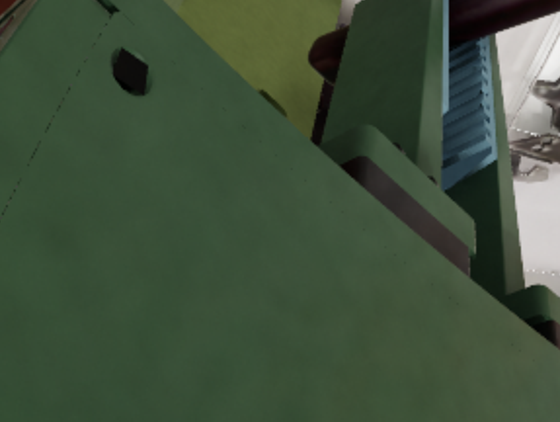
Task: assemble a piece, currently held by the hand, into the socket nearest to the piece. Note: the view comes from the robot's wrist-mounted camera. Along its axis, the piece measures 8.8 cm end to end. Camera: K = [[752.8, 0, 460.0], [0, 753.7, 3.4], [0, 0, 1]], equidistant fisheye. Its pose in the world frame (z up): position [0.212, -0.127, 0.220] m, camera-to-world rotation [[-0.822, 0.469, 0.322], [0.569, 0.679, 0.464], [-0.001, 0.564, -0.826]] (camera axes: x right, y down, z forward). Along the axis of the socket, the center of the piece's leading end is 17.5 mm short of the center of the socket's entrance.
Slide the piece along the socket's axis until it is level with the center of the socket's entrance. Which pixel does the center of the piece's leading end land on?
[274, 90]

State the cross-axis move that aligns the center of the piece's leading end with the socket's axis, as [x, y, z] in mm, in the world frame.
[0.0, 0.8, 8.8]

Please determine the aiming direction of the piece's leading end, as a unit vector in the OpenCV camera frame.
[-0.79, 0.29, 0.53]

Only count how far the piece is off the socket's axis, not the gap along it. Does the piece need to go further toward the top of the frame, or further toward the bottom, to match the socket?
Further toward the bottom

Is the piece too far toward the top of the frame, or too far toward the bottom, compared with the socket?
Too far toward the top

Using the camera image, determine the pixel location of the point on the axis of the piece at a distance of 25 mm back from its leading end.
[390, 38]

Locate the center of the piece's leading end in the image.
[321, 63]

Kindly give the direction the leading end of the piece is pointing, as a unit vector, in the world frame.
[0.96, -0.01, -0.27]

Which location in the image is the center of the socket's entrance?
[270, 113]

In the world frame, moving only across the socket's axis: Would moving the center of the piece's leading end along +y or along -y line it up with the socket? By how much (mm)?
0.8 mm +y

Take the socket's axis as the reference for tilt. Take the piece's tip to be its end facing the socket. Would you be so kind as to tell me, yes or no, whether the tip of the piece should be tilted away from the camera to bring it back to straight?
No

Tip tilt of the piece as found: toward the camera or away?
As found, the tip is tilted 14° away from the camera.

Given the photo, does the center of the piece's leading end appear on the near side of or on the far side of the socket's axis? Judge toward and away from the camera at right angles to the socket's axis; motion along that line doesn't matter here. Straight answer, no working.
Far side

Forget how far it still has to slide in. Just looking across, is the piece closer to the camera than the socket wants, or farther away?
farther away
